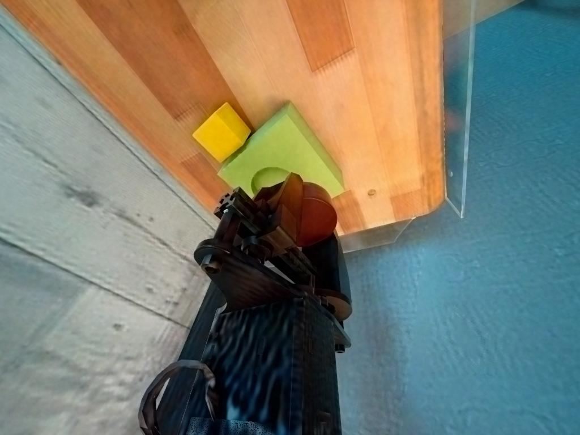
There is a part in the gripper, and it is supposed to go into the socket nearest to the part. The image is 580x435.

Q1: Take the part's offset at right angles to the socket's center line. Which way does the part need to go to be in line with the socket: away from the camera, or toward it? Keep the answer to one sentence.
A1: It needs to go away from the camera.

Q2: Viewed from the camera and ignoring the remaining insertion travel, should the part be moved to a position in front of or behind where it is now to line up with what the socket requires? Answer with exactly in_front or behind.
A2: behind

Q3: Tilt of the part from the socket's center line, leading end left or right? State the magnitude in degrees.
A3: 7.5° left

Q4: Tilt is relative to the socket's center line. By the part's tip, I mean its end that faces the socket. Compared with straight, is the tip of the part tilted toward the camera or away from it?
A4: The tip is tilted 4.0° away from the camera.

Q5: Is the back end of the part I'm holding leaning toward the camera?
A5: Yes.
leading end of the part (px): (301, 208)
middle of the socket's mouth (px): (275, 188)
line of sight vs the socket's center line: 36.6°
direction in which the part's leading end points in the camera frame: [-0.05, -0.65, 0.76]
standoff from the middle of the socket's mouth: 41.3 mm
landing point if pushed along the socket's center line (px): (303, 174)
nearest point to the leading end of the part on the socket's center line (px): (266, 222)
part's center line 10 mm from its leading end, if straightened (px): (300, 218)
